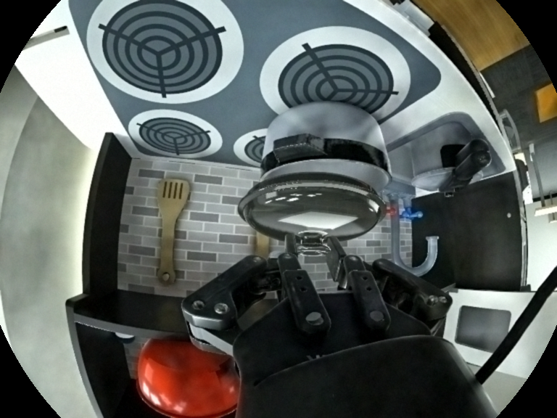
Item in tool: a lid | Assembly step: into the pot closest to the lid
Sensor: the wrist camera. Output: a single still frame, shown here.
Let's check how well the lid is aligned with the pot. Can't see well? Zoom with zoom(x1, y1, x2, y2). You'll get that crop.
zoom(130, 50, 470, 390)
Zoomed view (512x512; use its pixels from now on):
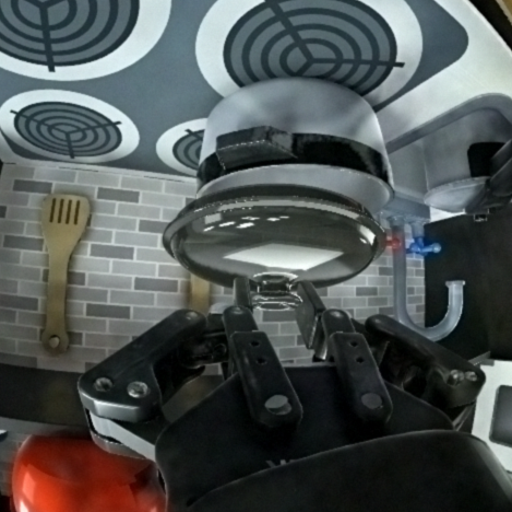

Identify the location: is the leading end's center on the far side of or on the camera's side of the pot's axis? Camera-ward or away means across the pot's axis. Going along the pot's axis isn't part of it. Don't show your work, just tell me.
Camera's side

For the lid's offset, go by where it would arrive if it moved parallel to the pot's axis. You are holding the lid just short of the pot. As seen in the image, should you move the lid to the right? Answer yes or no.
Yes

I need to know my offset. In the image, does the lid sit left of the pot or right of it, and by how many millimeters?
Left of it, 12 mm

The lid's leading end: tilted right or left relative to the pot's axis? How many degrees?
1 degree left

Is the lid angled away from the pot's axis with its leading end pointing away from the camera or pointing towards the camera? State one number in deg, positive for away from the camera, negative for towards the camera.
12

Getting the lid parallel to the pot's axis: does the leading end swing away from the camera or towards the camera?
Towards
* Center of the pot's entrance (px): [295, 205]
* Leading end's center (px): [274, 237]
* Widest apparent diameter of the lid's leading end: 200 px
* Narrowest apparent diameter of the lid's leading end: 85 px
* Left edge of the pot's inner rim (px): [203, 206]
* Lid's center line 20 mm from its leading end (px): [274, 271]
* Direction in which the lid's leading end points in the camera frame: [0.06, -0.92, 0.38]
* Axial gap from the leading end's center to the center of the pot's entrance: 23 mm
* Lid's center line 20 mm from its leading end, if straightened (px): [274, 272]
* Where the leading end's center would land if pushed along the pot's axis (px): [274, 197]
